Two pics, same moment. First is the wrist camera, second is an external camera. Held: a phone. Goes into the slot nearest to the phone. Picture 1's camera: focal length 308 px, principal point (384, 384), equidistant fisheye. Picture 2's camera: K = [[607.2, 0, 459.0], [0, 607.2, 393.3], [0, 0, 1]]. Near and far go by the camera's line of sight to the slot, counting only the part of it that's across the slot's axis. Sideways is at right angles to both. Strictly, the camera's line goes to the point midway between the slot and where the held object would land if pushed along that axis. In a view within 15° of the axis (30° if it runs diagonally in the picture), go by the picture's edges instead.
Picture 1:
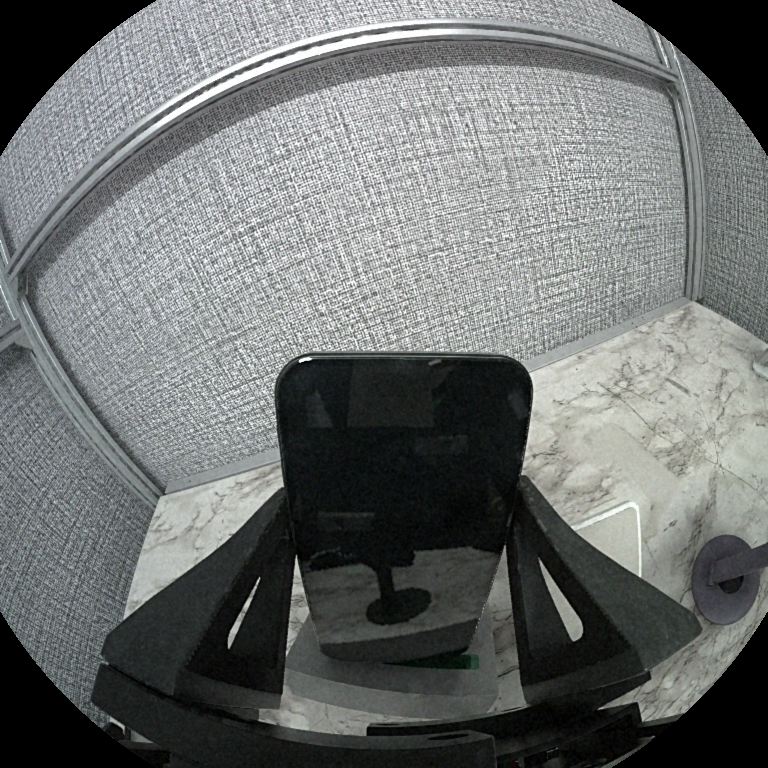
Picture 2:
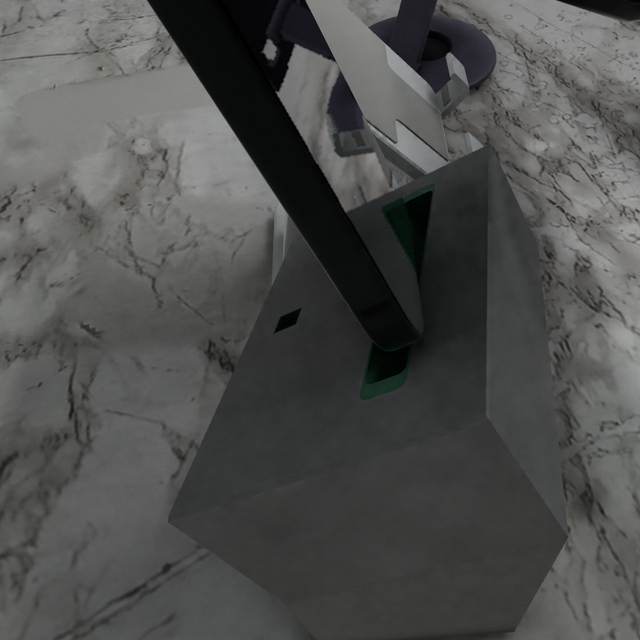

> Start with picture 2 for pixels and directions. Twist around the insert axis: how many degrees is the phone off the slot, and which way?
10°, counterclockwise
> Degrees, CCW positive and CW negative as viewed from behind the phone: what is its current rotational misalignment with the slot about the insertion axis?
10°
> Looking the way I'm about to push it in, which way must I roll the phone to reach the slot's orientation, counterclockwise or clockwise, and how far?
Clockwise, 10°.
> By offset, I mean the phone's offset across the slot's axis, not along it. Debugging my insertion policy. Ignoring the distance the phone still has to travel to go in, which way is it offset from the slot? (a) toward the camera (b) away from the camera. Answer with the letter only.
a
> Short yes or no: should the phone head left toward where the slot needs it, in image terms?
No
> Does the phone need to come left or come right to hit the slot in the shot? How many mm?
Right, 0.7 mm
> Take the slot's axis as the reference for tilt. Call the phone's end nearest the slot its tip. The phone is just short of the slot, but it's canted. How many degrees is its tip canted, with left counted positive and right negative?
+4°
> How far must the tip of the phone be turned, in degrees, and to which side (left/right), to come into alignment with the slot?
4 degrees, right
